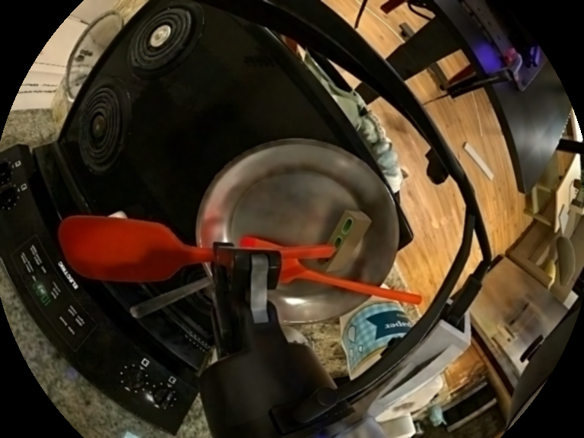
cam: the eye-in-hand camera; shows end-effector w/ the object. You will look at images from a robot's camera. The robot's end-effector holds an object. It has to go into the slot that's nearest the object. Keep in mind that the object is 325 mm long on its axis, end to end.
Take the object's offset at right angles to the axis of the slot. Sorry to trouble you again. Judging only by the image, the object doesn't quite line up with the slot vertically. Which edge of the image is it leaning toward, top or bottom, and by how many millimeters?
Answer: Bottom, 9.2 mm
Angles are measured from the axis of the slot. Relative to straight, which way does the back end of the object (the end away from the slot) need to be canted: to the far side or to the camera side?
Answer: Camera side
